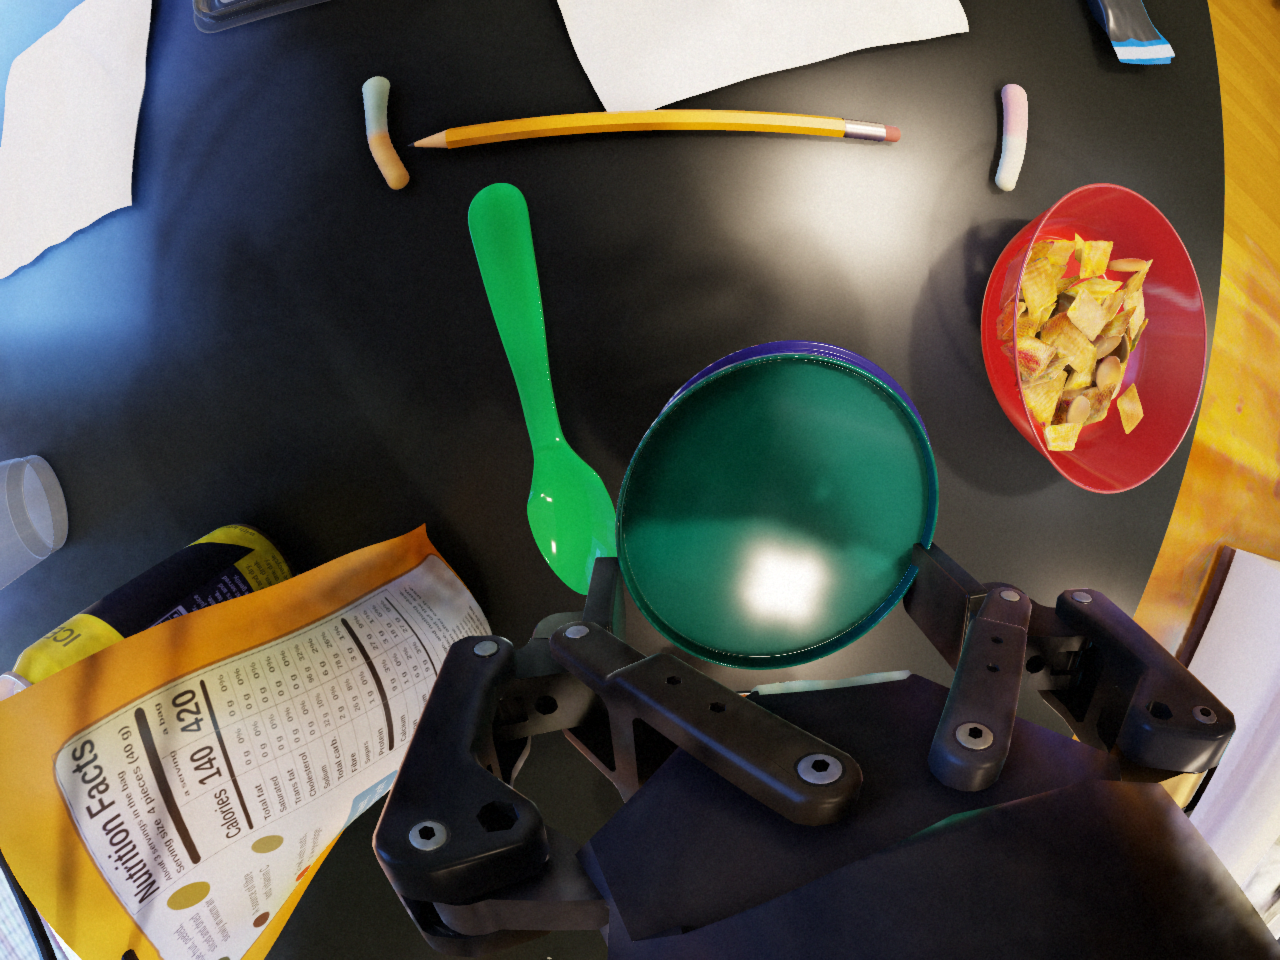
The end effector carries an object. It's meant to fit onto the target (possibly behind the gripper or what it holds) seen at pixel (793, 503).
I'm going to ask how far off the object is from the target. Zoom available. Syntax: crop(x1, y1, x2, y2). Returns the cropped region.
crop(340, 120, 990, 770)
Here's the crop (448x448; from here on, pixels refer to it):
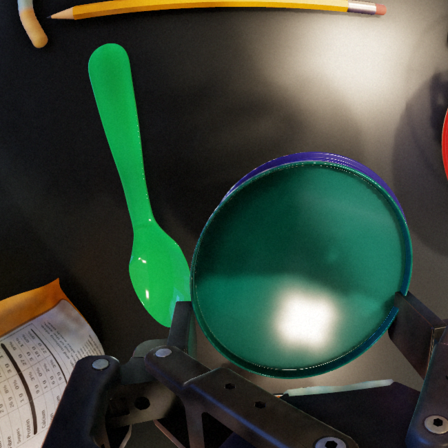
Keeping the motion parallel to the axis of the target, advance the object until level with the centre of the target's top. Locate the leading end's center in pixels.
(302, 271)
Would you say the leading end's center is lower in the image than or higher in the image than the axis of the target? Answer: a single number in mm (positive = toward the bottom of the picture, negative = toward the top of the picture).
2.8
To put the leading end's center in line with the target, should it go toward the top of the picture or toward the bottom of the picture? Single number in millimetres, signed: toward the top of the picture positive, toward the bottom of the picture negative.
2.8
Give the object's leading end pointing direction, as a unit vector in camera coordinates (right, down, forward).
[0.01, -0.28, 0.96]
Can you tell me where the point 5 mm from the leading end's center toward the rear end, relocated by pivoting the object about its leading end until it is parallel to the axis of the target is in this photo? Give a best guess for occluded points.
(307, 278)
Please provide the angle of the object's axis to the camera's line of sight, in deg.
24.0°
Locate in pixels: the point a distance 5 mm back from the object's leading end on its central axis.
(307, 278)
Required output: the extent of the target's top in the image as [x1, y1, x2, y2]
[202, 153, 409, 359]
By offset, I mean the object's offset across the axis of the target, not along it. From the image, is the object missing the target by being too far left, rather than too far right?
Yes
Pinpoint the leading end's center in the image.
(304, 274)
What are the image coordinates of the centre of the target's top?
(312, 264)
